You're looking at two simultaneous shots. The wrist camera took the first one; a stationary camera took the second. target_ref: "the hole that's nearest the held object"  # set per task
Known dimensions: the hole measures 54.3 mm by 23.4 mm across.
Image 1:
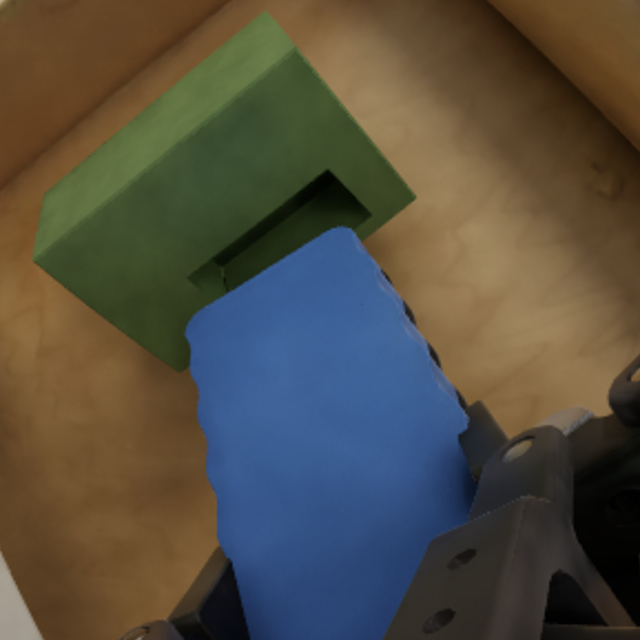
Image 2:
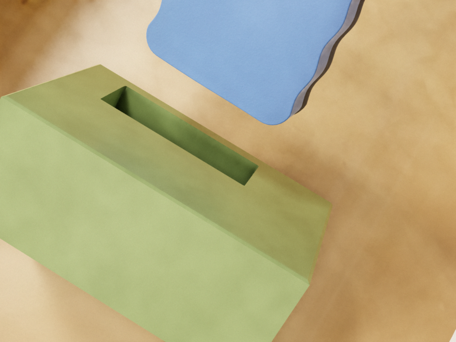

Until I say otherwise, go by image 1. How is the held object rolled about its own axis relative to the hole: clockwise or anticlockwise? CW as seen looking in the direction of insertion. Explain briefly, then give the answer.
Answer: Across its leading end, its midline runs from (213, 336) to (358, 248)
Matched to the hole, that would run from (219, 341) to (353, 243)
So it's rolled about 6° clockwise
=> clockwise

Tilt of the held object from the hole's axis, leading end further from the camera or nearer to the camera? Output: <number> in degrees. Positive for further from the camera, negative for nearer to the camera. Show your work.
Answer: Leading end at (284, 294)
50 mm back along its center line: (334, 430)
If it were straight, that would be at (339, 432)
The difference has a component of 3.8 px nearer to the camera
At about 2.65 px/mm, that's 3.8 / 2.65 = 1.4 mm
Its tail end leans asin(1.4 / 50) = 2° that way, so its leading end points further from the camera
=> +2
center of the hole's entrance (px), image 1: (279, 247)
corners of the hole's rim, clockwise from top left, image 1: (185, 277), (329, 166), (372, 215), (234, 318)
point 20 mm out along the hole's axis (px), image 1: (296, 287)
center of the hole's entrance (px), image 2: (181, 133)
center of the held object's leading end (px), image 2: (218, 84)
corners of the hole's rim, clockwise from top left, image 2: (98, 97), (125, 85), (259, 165), (244, 186)
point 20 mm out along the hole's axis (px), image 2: (209, 81)
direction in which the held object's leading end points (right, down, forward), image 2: [-0.46, 0.80, 0.39]
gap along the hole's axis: 21.1 mm
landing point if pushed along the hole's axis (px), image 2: (188, 139)
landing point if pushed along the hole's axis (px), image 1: (268, 251)
